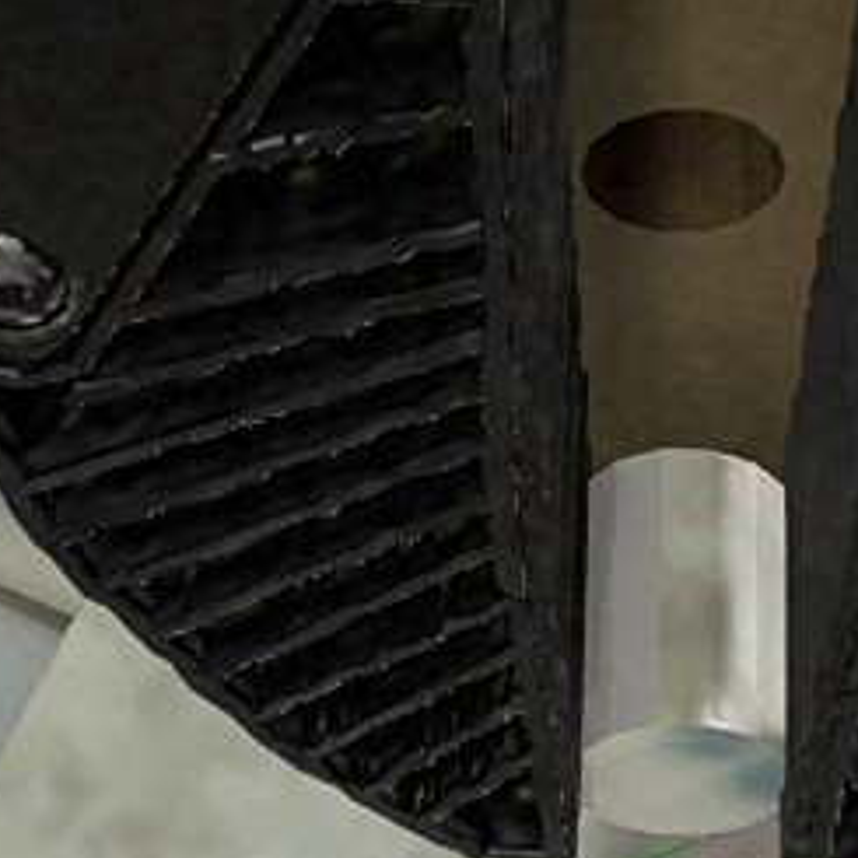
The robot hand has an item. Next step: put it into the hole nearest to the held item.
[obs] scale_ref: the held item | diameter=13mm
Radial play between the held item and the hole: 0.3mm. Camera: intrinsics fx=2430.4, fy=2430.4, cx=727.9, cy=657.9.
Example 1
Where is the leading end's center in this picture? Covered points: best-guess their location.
(683, 507)

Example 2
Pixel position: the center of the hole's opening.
(683, 173)

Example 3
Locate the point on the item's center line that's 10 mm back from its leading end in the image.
(682, 648)

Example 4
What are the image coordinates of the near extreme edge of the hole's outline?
(681, 107)

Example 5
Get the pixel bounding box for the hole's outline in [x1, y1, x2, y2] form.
[579, 109, 785, 232]

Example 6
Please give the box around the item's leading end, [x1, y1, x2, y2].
[575, 444, 791, 566]

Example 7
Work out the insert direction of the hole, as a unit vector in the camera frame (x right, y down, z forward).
[-0.03, -0.91, 0.42]

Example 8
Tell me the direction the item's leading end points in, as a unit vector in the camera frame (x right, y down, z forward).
[0.00, -0.85, 0.53]

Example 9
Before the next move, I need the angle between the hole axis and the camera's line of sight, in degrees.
54 degrees

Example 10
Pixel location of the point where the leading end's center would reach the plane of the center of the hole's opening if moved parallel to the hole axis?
(674, 149)

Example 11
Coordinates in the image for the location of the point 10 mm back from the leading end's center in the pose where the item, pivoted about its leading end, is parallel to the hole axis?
(687, 657)

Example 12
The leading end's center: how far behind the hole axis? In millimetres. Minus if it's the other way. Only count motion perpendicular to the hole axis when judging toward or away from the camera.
-3

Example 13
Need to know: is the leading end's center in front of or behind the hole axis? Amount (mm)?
in front, 3 mm

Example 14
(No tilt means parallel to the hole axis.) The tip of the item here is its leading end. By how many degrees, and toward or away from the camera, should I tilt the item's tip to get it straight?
7 degrees, toward the camera.

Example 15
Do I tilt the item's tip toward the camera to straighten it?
Yes.

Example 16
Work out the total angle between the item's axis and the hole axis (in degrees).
7 degrees
